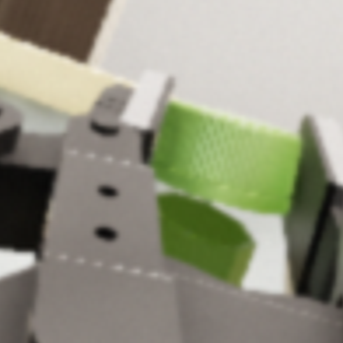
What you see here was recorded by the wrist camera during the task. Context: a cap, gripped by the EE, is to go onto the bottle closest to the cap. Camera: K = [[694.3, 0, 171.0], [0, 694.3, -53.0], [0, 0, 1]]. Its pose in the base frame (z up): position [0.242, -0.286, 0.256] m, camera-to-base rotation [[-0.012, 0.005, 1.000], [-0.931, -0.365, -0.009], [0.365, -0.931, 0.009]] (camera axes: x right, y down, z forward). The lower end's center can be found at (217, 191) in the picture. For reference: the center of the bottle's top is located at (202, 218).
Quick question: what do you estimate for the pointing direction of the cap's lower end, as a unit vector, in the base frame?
[-0.17, -0.11, -0.98]
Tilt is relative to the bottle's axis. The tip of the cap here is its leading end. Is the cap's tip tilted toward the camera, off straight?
Yes.
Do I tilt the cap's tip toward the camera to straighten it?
No.
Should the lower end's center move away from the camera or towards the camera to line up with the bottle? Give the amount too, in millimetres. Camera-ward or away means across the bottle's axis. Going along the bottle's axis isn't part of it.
Hard to tell from this view: probably between 3 mm towards and 7 mm away. A closer look or another angle would help.
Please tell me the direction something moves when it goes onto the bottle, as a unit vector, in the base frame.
[0.00, 0.00, -1.00]
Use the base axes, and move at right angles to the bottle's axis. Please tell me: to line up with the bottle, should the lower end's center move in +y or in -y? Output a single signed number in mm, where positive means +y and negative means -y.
0
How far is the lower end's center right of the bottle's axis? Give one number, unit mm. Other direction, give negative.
1
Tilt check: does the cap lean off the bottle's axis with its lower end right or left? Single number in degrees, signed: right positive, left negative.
8
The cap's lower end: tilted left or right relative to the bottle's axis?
right
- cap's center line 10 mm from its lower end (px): (228, 144)
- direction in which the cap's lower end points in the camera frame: [-0.26, 0.95, -0.17]
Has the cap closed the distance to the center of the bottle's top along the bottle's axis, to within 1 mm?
no
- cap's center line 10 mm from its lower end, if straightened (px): (234, 147)
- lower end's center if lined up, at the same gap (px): (214, 187)
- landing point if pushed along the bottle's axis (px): (205, 223)
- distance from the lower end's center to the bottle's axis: 2 mm
